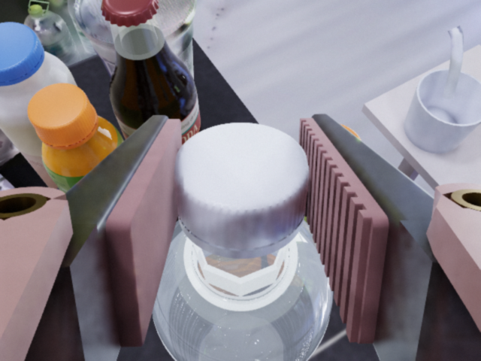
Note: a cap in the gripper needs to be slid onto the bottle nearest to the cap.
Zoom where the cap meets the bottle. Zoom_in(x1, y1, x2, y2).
zoom_in(150, 140, 350, 340)
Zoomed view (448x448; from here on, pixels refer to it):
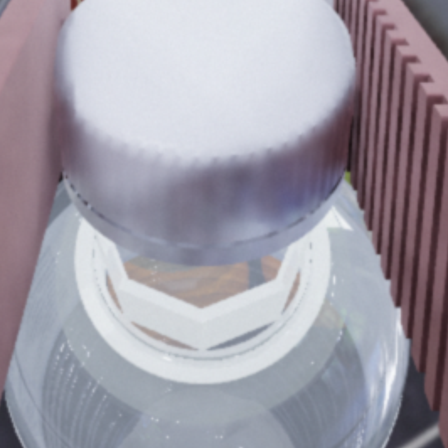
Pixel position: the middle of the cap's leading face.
(203, 151)
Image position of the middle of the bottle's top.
(202, 210)
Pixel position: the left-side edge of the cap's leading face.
(61, 152)
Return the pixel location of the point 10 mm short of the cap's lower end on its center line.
(203, 82)
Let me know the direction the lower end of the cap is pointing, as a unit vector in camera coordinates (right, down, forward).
[0.00, 0.73, 0.68]
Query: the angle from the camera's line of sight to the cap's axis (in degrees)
44
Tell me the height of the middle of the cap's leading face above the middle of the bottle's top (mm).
6
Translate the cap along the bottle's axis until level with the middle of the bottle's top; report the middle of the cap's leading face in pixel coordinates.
(203, 175)
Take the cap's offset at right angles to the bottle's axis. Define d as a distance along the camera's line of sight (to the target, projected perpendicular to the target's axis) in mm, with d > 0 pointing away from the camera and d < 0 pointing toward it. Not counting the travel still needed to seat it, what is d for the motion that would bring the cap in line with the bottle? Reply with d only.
-4
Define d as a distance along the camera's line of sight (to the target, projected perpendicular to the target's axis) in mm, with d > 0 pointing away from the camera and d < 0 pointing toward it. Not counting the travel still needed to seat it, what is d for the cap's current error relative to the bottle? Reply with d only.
4
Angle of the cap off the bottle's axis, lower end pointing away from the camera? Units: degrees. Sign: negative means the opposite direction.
-18
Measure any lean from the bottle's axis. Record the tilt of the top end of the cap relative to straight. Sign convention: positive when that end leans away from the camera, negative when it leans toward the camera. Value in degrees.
18°
